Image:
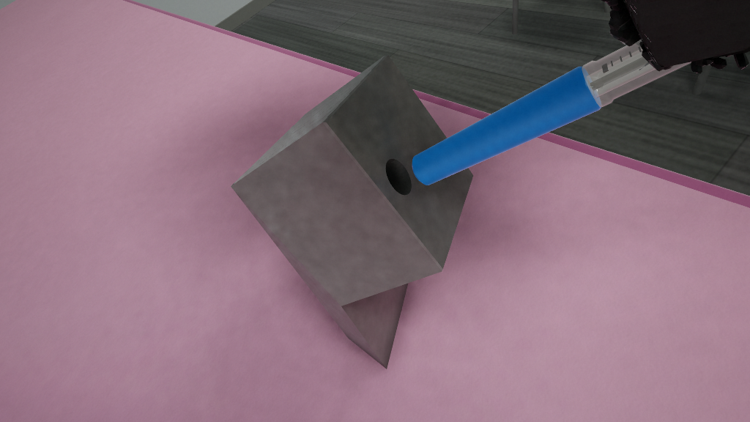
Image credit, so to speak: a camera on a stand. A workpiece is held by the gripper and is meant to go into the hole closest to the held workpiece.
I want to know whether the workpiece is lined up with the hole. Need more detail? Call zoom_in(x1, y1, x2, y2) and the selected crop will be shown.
zoom_in(350, 70, 570, 290)
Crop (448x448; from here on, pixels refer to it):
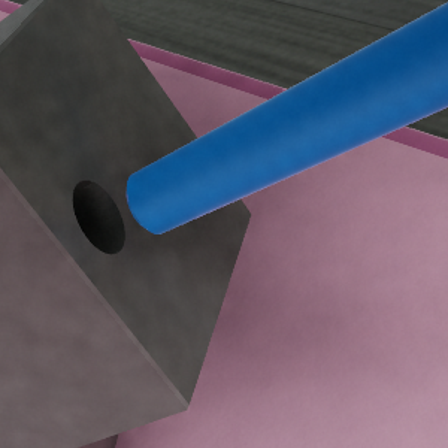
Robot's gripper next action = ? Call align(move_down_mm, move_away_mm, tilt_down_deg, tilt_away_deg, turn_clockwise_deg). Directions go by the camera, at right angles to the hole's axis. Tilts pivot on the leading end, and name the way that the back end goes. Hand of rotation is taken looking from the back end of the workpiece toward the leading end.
align(-1.2, -0.9, -1, -1, 0)
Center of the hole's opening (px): (99, 217)
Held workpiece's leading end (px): (142, 206)
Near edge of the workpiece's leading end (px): (127, 214)
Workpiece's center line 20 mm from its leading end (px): (292, 132)
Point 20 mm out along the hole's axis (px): (240, 143)
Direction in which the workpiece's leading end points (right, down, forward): [-0.74, 0.35, 0.57]
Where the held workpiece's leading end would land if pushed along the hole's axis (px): (107, 224)
